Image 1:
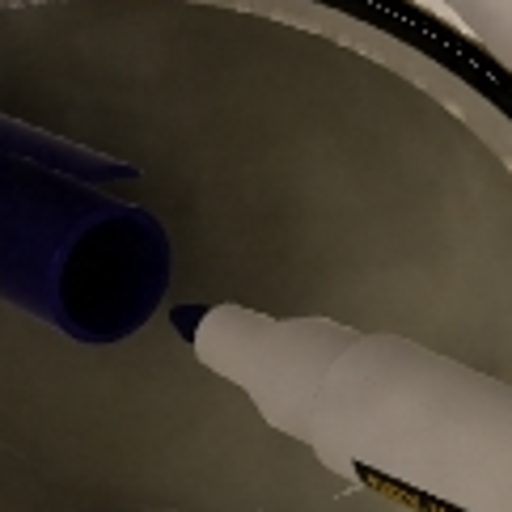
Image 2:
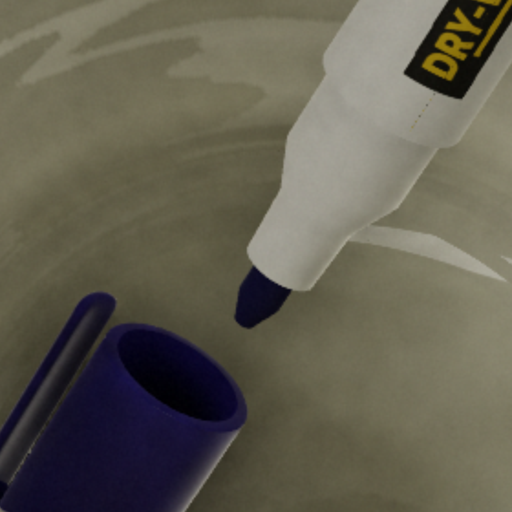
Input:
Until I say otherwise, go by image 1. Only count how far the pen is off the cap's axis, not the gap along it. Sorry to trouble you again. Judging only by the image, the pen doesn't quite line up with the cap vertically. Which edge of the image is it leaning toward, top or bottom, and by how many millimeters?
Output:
Bottom, 0.7 mm
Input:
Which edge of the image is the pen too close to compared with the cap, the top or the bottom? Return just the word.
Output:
bottom
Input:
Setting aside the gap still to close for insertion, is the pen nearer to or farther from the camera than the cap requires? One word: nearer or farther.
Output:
farther
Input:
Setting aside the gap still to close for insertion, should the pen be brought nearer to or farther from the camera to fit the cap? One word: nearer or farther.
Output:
nearer
